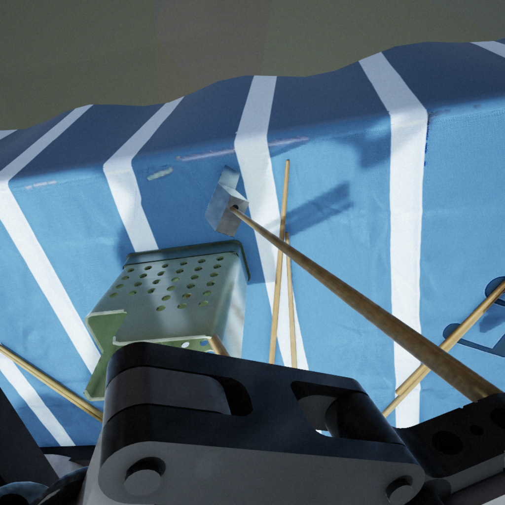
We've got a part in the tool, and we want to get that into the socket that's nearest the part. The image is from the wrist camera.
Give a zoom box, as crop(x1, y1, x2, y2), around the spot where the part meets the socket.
crop(180, 150, 280, 250)
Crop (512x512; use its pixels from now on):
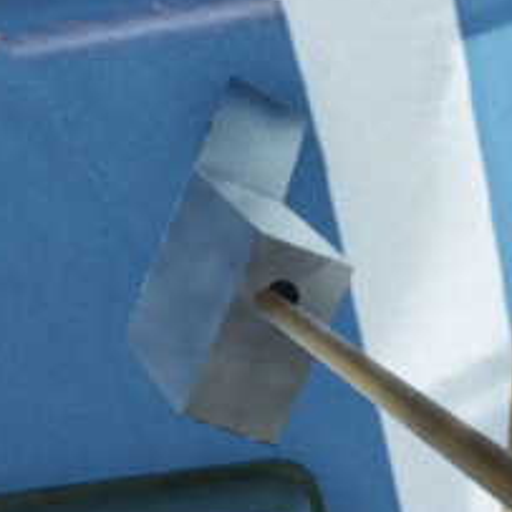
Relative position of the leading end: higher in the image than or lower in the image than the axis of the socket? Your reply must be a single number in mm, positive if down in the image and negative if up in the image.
-1.4
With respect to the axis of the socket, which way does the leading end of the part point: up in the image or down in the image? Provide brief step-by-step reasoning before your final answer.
Leading end at (260, 297)
50 mm back along its center line: (387, 390)
If it were straight, that would be at (374, 412)
The difference has a component of 19.8 px up in the image
At about 7.05 px/mm, that's 19.8 / 7.05 = 2.8 mm
Its tail end leans asin(2.8 / 50) = 3° that way, so its leading end points down in the image
Final answer: Down
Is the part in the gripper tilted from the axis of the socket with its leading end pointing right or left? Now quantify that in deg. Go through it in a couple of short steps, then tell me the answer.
Leading end at (260, 297)
50 mm back along its center line: (387, 390)
If it were straight, that would be at (374, 412)
The difference has a component of 14.1 px right
At about 7.16 px/mm, that's 14.1 / 7.16 = 2.0 mm
Its tail end leans asin(2.0 / 50) = 2° that way, so its leading end points left
Final answer: 2 deg left
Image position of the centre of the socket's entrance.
(281, 298)
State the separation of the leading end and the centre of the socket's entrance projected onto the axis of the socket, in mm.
2.4
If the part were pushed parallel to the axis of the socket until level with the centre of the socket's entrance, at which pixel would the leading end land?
(256, 292)
